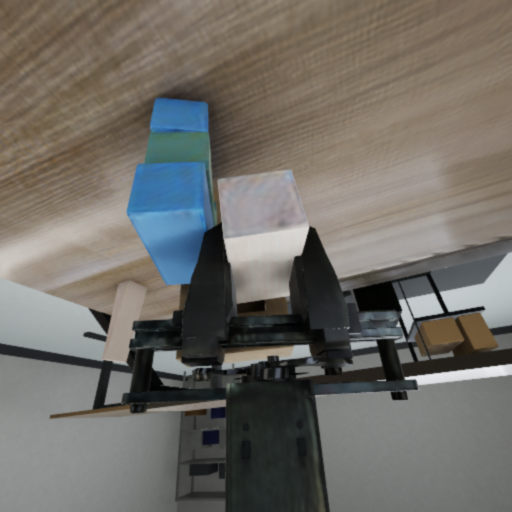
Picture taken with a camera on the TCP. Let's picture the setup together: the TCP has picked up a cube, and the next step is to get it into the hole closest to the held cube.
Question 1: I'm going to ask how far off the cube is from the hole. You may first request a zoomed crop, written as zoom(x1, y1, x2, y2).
zoom(170, 150, 380, 360)
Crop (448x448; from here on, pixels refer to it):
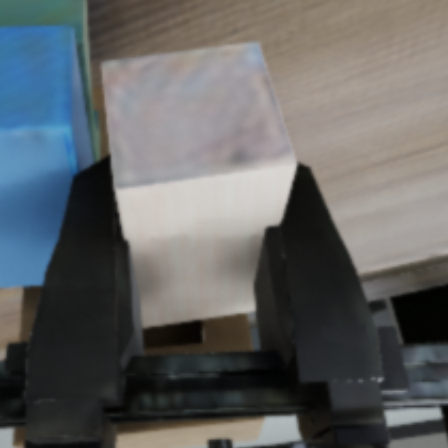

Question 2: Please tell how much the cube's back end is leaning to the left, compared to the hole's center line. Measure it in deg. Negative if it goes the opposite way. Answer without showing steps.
0

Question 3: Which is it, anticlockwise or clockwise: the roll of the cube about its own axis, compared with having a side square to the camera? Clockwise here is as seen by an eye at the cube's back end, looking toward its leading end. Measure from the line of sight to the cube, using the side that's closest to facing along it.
anticlockwise

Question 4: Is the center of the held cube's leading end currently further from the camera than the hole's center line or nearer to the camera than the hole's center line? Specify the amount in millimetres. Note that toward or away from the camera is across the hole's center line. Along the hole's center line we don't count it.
nearer, 4.1 mm

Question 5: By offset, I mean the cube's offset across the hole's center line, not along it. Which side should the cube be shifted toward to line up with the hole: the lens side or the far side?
the far side

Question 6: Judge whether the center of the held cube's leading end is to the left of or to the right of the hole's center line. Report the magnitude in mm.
right, 14.7 mm

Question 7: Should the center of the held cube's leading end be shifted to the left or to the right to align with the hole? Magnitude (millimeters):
left, 14.7 mm

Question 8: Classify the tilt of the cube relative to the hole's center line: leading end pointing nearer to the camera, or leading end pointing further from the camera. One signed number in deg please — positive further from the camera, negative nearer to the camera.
1

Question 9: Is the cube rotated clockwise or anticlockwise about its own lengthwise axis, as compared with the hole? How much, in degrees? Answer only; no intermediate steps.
anticlockwise, 3 degrees

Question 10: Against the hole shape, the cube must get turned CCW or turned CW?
CW

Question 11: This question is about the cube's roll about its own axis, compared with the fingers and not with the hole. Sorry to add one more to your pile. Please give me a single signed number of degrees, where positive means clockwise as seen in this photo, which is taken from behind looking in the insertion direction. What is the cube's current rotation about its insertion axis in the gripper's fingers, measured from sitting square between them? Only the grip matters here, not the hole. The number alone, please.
-6

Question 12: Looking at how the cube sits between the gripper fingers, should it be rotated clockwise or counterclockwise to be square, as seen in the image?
Clockwise
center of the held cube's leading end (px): (190, 267)
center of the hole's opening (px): (141, 294)
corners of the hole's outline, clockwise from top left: (83, 250), (192, 239), (205, 342), (83, 355)
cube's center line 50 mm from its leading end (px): (184, 147)
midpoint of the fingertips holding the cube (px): (193, 186)
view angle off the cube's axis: 27 degrees
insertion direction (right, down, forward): [0.04, 0.53, 0.85]
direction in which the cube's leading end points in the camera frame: [0.04, 0.51, 0.86]
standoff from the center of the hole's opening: 19.1 mm
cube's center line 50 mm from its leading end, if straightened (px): (182, 142)
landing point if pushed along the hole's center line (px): (192, 298)
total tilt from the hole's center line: 1 degree
